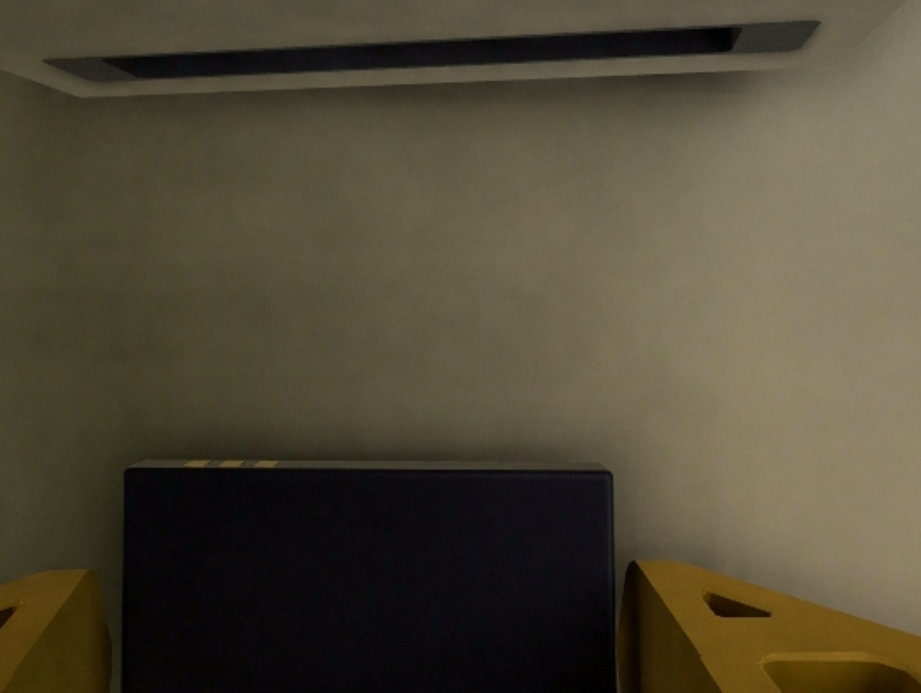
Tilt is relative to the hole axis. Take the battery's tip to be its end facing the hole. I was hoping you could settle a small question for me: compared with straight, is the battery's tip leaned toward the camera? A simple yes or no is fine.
No
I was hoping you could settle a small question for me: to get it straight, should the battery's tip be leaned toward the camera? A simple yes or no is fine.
Yes
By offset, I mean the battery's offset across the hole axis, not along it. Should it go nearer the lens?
Yes
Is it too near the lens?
No
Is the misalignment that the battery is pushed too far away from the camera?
Yes
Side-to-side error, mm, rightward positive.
-3.2 mm
